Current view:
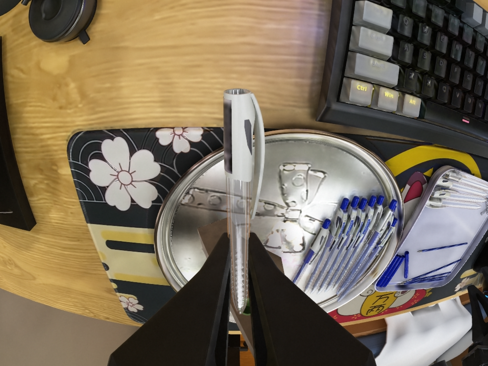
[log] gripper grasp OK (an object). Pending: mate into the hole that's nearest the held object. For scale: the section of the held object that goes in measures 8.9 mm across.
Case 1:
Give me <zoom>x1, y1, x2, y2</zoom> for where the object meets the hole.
<zoom>180, 250, 280, 350</zoom>
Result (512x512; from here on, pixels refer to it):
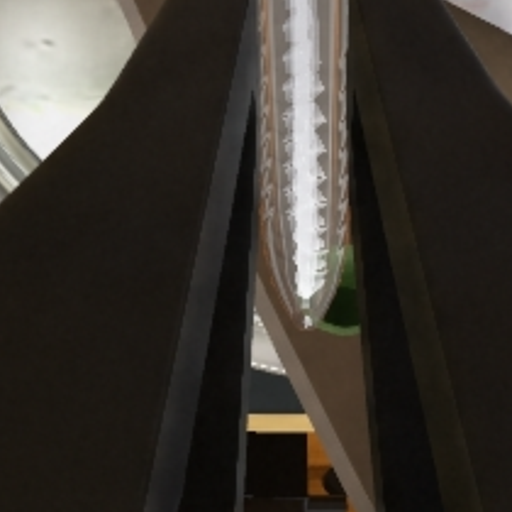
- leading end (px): (306, 318)
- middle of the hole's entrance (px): (345, 289)
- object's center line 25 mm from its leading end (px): (305, 216)
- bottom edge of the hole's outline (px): (345, 327)
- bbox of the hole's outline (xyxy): [304, 251, 385, 327]
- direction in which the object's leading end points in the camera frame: [-0.01, 0.83, 0.56]
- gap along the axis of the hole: 4.3 mm
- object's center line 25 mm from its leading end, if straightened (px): (303, 261)
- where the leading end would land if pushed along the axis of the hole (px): (307, 326)
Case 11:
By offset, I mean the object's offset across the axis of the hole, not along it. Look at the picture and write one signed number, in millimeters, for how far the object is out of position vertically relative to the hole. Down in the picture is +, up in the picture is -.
+5.0 mm
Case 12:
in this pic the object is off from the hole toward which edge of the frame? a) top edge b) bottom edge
b
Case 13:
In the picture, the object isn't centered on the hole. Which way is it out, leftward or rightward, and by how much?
Leftward, 4.7 mm
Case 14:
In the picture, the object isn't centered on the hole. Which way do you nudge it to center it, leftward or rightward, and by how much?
Rightward, 4.7 mm
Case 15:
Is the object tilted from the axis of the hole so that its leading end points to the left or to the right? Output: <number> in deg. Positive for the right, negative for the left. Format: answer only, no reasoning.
0
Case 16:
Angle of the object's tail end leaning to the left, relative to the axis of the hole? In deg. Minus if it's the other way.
0
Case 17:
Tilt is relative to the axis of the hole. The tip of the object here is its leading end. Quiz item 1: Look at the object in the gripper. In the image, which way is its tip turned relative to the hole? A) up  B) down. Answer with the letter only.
B
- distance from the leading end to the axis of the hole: 6.8 mm
